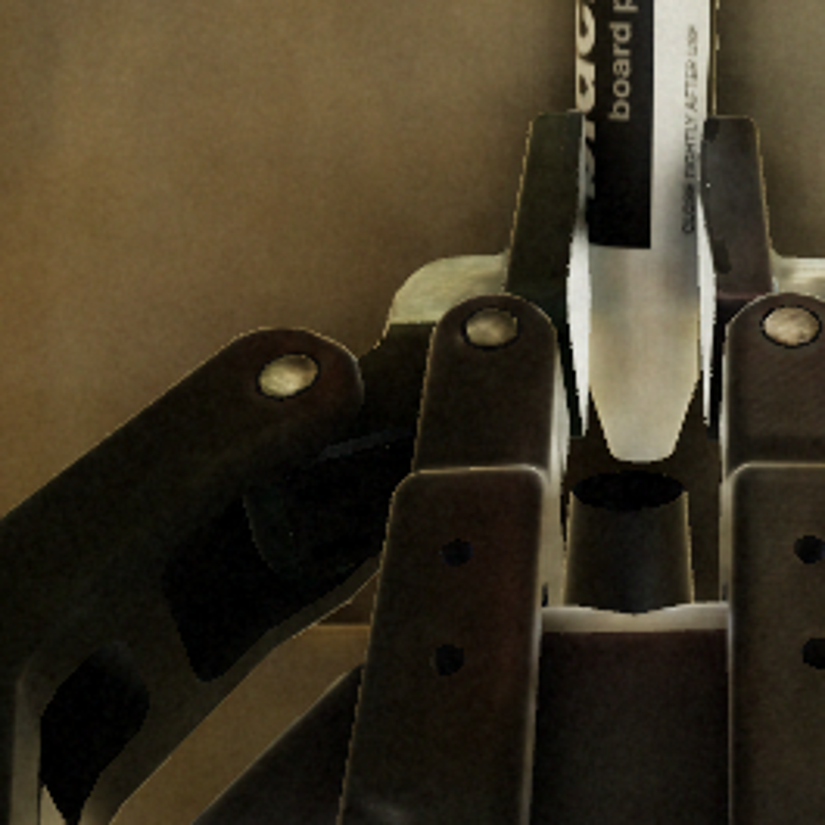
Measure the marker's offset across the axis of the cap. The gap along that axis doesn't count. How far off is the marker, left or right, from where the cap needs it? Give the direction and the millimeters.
2 mm right

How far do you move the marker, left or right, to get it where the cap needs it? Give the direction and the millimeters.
2 mm left

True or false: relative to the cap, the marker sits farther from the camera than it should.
True

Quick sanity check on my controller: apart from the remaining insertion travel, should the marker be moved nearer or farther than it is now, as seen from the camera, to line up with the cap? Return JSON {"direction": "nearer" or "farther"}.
{"direction": "nearer"}
